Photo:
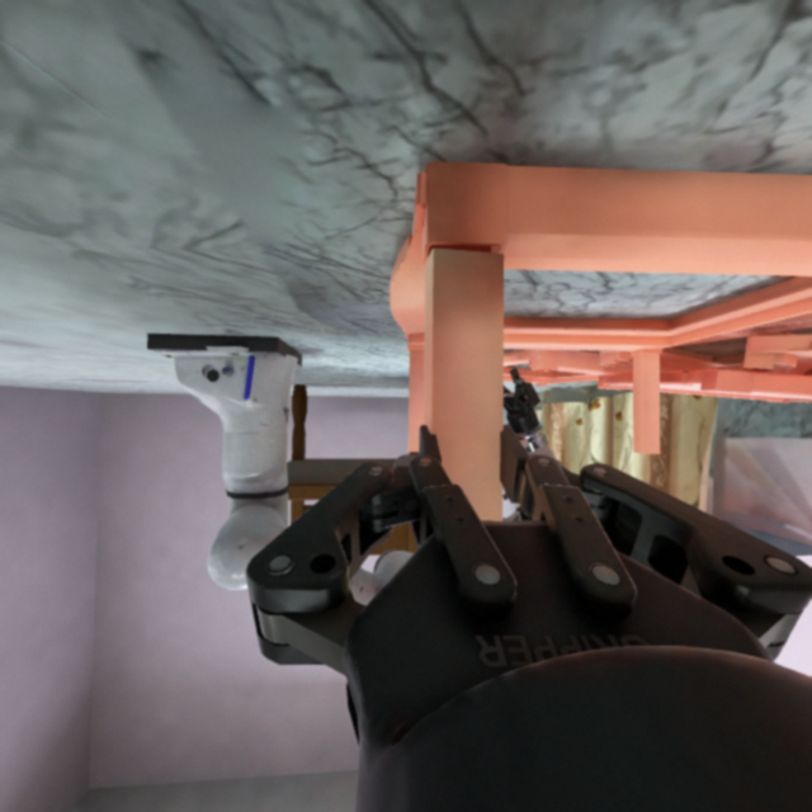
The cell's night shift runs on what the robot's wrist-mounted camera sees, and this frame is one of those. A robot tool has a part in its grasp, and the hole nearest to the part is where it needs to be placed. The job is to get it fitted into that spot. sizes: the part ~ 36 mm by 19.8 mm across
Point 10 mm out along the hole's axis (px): [462, 273]
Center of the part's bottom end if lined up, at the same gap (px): [462, 264]
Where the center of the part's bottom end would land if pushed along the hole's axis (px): [463, 250]
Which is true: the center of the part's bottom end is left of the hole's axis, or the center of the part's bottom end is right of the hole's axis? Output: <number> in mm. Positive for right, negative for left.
+0.2
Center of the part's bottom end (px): [463, 260]
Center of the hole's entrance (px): [462, 254]
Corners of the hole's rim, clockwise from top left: [429, 243], [504, 245], [492, 264], [425, 262]
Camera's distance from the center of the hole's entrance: 19.2 cm
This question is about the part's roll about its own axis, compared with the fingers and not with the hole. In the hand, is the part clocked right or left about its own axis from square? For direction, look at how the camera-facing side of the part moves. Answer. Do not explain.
Right
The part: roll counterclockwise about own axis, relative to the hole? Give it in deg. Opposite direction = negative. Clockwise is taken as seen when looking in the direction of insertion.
-7
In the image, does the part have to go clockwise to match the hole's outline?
No.
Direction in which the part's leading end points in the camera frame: [0.01, -1.00, 0.02]
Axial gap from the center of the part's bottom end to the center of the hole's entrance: 5.0 mm
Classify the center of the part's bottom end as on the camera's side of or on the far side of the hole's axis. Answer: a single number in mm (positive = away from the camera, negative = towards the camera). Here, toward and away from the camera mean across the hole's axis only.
-4.4
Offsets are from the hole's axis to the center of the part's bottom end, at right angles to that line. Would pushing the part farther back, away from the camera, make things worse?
No
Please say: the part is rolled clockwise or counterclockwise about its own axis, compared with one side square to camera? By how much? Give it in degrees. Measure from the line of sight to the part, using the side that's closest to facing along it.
Clockwise, 18°
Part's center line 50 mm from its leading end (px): [462, 358]
